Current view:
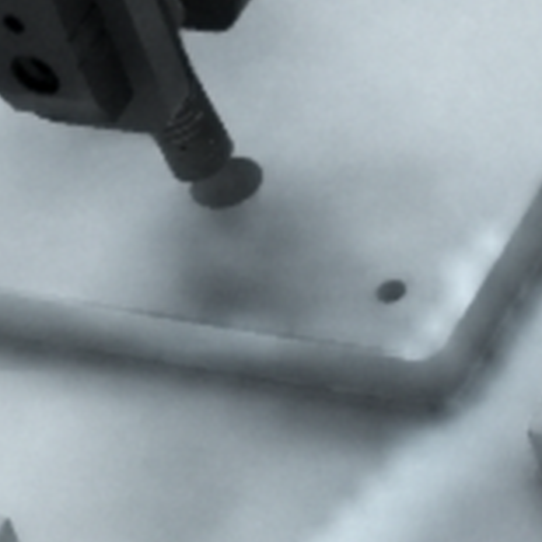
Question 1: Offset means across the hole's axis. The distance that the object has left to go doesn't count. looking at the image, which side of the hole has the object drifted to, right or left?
left
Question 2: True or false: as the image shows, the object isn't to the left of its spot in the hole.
False
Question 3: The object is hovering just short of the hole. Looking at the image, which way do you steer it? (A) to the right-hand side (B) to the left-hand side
A
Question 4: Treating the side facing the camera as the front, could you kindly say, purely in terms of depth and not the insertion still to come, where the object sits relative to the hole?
Behind it
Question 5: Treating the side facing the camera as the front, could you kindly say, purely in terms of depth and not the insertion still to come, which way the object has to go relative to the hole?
Toward the front
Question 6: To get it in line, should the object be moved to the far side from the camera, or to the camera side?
To the camera side, 1 mm.
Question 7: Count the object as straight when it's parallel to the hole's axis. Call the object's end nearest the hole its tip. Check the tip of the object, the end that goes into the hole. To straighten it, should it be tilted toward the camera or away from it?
Away from it
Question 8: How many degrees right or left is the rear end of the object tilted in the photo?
8° left.
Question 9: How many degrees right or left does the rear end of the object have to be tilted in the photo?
8° right.
